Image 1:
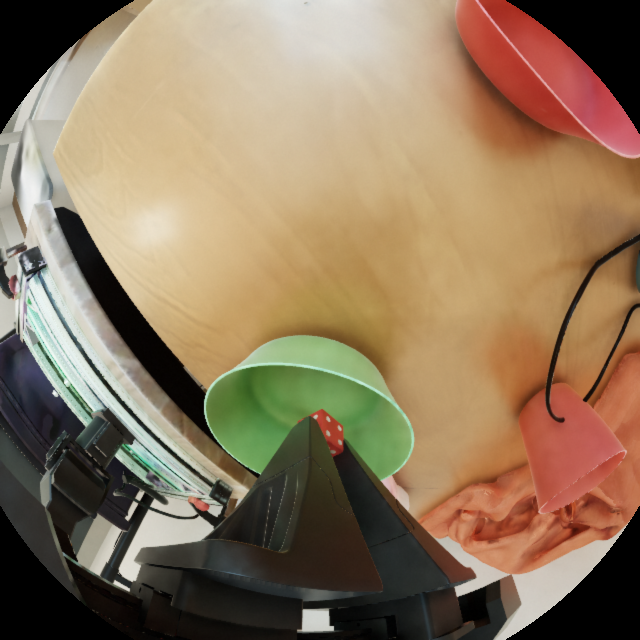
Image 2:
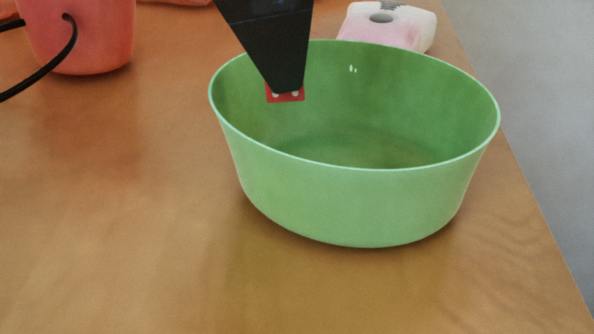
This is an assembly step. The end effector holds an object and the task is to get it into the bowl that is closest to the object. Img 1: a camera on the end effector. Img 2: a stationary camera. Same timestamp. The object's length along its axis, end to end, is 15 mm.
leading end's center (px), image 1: [320, 423]
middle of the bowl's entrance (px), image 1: [303, 446]
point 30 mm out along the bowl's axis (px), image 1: [291, 493]
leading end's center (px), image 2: [284, 94]
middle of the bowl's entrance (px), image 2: [353, 93]
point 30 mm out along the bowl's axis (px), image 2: [361, 24]
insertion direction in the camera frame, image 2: [-0.06, 0.85, 0.53]
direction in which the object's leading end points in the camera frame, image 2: [0.04, 0.86, 0.51]
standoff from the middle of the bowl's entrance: 7.7 mm
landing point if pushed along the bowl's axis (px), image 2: [283, 112]
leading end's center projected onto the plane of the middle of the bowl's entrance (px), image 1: [323, 410]
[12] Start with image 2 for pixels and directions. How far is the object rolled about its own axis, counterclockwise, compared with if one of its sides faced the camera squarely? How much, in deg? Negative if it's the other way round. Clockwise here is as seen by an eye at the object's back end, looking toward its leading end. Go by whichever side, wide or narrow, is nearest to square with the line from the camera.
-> 2
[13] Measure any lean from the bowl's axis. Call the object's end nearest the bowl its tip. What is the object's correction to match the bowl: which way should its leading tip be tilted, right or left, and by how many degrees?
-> Left, 6 degrees
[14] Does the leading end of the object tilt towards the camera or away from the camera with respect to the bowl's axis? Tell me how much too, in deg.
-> towards, 1°
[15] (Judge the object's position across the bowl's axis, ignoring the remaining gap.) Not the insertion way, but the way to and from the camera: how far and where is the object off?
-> 22.3 mm too close to the camera
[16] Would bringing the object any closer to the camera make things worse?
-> Yes
